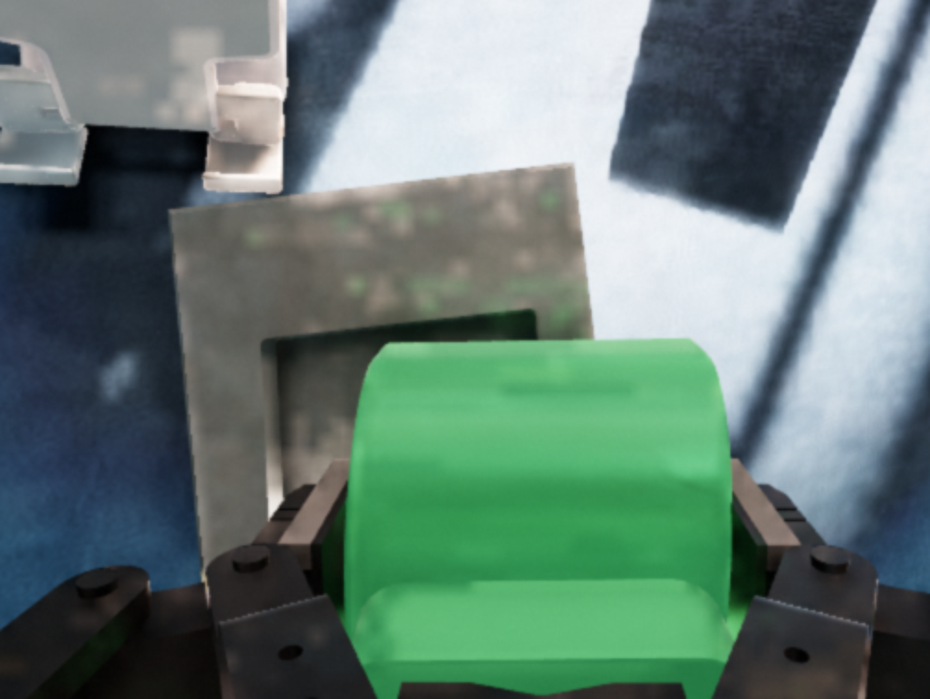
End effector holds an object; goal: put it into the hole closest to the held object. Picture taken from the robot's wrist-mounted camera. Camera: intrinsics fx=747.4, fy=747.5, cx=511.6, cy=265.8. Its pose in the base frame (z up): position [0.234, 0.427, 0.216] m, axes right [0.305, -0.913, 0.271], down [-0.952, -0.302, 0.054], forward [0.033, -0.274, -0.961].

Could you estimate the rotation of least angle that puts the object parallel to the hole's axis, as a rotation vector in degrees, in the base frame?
[-4, 8, -3]

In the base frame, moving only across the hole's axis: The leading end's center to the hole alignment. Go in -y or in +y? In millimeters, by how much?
+y, 28.0 mm

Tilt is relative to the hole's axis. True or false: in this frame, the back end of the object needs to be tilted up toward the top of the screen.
True

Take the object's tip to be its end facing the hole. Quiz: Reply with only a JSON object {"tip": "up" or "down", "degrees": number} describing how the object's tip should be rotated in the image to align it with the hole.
{"tip": "down", "degrees": 9}

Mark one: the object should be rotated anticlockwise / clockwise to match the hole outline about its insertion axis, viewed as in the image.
anticlockwise

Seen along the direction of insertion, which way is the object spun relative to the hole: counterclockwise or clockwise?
It's spun clockwise.

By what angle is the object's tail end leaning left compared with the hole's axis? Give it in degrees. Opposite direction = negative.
-1

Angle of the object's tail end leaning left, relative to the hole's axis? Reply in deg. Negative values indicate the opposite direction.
-1

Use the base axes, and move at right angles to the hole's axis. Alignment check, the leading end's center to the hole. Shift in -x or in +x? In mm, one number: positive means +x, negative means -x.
-7.6

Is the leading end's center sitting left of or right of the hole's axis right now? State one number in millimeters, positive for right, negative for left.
30.4

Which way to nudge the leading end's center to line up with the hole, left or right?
Left

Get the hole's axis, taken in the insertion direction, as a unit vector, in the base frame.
[0.00, -0.32, -0.95]

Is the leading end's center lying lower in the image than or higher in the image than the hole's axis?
Lower

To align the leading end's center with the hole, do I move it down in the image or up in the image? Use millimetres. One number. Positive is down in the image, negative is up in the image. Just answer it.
-1.7

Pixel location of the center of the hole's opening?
(404, 458)

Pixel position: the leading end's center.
(533, 482)

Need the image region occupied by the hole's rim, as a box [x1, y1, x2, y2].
[248, 308, 565, 610]

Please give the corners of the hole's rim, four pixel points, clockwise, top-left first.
(248, 340), (534, 308), (565, 580), (274, 610)

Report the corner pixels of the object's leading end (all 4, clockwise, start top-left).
(371, 342), (692, 336), (690, 617), (383, 620)

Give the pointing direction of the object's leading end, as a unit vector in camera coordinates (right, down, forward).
[0.01, -0.11, 0.99]

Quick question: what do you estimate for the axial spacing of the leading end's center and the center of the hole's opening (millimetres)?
14.5 mm

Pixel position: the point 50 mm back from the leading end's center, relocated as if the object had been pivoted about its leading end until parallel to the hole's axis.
(532, 564)

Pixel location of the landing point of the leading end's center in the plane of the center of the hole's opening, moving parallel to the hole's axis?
(533, 467)

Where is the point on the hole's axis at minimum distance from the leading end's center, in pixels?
(393, 472)

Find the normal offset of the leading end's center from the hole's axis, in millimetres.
30.5 mm
